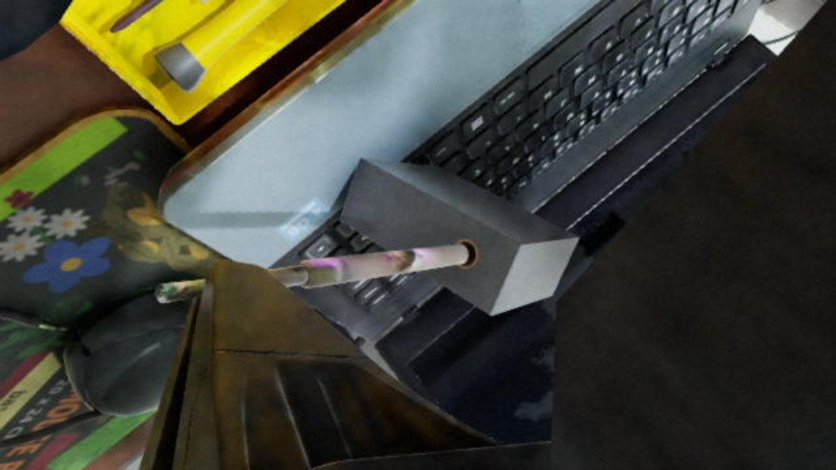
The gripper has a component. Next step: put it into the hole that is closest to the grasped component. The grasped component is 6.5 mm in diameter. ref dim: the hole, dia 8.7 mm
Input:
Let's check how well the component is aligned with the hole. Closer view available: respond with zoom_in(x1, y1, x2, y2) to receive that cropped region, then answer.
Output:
zoom_in(380, 190, 530, 340)
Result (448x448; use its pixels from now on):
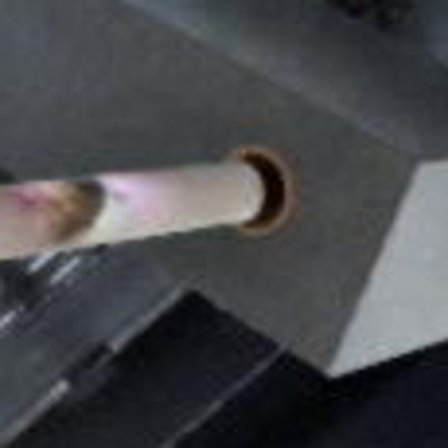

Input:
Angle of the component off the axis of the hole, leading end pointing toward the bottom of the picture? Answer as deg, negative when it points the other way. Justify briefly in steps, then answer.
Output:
Leading end at (242, 190)
30 mm back along its center line: (87, 211)
If it were straight, that would be at (84, 212)
The difference has a component of 0.7 px toward the top of the picture
At about 10.55 px/mm, that's 0.7 / 10.55 = 0.1 mm
Its rear end leans asin(0.1 / 30) = 0° that way
=> 0

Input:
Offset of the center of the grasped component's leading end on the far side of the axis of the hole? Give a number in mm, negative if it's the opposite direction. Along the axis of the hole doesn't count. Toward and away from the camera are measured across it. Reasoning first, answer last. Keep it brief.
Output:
Leading end at (242, 190), hole at (252, 190)
Gap along the axis ≈ 12.1 mm
Pushed straight in, it lands at (295, 183)
Its miss has a component of 43.1 px to the near side
Scale that way ≈ 7.52 px/mm
Offset = 43.1 / 7.52 = 5.7 mm
=> -5.7

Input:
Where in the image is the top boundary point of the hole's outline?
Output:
(247, 153)

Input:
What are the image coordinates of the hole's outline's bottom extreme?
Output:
(257, 228)

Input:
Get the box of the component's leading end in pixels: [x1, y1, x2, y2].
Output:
[217, 161, 268, 220]

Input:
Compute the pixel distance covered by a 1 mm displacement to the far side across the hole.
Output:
7.4

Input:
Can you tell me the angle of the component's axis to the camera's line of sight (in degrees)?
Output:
30

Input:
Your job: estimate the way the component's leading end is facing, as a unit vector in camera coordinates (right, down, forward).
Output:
[0.55, -0.04, 0.83]

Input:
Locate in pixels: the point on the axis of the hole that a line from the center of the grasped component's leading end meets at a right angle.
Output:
(198, 198)
